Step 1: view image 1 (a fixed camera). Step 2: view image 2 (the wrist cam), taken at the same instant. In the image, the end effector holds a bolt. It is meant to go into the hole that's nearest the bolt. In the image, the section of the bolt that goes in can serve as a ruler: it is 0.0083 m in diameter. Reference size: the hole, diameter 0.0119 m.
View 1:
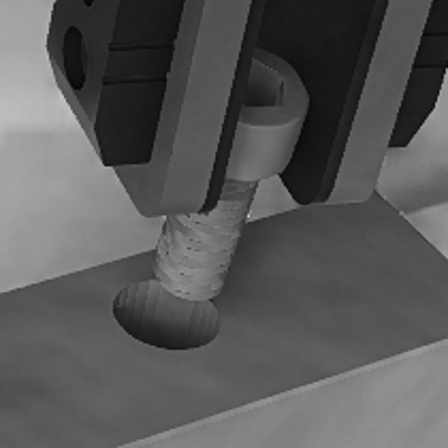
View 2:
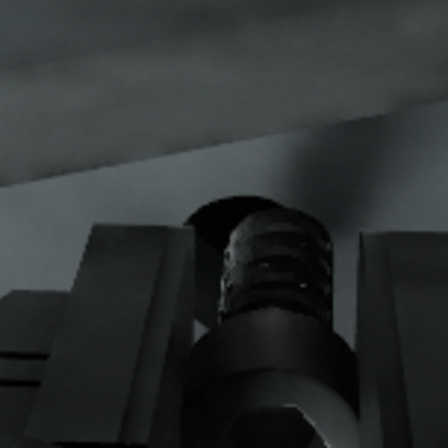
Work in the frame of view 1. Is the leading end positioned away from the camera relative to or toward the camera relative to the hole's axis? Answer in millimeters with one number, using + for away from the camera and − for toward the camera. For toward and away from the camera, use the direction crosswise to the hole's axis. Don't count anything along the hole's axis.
4

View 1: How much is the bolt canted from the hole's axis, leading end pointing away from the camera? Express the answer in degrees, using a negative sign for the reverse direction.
6

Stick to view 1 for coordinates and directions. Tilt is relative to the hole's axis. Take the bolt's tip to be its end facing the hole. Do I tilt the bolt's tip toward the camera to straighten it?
Yes.

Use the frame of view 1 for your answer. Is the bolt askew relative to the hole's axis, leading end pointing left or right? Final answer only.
Left

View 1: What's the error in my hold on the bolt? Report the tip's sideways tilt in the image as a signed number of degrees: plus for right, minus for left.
-4°
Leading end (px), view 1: (187, 274)
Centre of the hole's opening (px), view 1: (167, 314)
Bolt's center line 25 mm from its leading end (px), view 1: (242, 106)
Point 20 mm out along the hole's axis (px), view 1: (198, 168)
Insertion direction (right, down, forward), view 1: [-0.24, 0.72, 0.65]
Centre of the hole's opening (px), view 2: (244, 267)
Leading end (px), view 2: (279, 252)
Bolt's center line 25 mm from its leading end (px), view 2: (269, 426)
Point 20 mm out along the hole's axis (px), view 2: (229, 368)
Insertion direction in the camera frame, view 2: [-0.01, -0.23, 0.97]
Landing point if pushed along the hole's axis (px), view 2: (281, 237)
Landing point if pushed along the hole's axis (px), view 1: (182, 297)

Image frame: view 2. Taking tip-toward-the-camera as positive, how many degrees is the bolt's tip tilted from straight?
7 degrees

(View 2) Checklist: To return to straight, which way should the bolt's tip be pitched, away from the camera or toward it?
The tip should be pitched 7° away from the camera.
